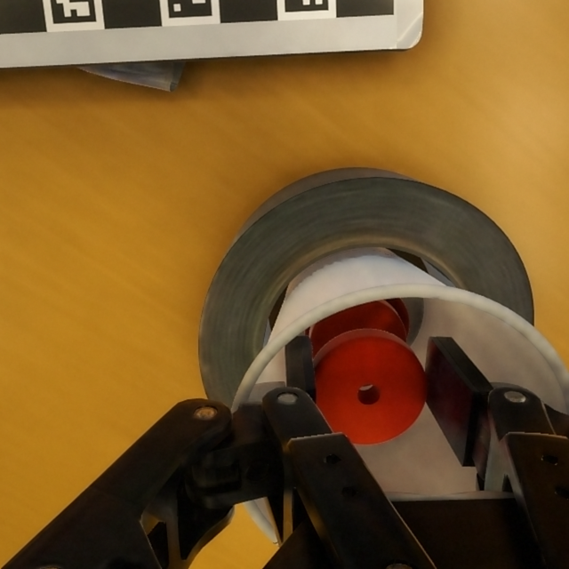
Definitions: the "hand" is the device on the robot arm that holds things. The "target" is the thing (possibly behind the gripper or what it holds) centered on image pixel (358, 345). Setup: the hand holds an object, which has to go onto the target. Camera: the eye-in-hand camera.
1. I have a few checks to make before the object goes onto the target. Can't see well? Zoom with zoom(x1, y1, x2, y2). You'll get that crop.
zoom(230, 230, 450, 450)
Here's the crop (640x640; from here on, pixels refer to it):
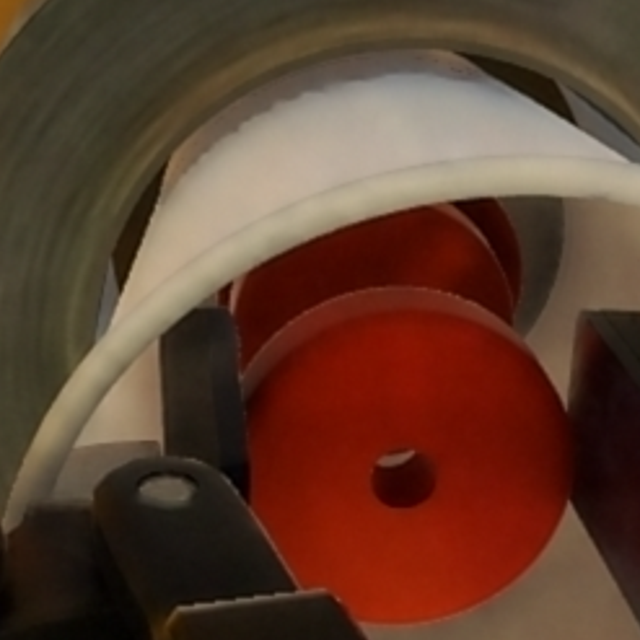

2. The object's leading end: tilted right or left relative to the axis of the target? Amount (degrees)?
Left, 1°

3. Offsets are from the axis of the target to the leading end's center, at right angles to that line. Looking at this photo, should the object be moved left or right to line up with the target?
It should be moved right.

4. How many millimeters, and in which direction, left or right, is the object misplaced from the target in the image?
2.1 mm, left

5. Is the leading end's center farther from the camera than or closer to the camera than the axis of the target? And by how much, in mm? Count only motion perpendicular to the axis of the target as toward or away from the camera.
Closer, 2.1 mm

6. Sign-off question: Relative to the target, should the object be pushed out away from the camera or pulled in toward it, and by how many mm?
Out away from the camera, 2.1 mm
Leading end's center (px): (388,436)
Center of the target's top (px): (374,336)
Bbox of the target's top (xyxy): [235, 205, 514, 460]
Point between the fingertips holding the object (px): (394,387)
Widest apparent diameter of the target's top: 282 px
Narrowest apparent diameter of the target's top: 253 px
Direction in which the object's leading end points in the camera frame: [-0.02, -0.28, 0.96]
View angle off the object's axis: 28°
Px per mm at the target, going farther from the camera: 7.0
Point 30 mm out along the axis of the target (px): (411,447)
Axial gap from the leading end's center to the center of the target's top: 29.9 mm
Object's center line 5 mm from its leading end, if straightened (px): (395,458)
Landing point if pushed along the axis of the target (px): (354,327)
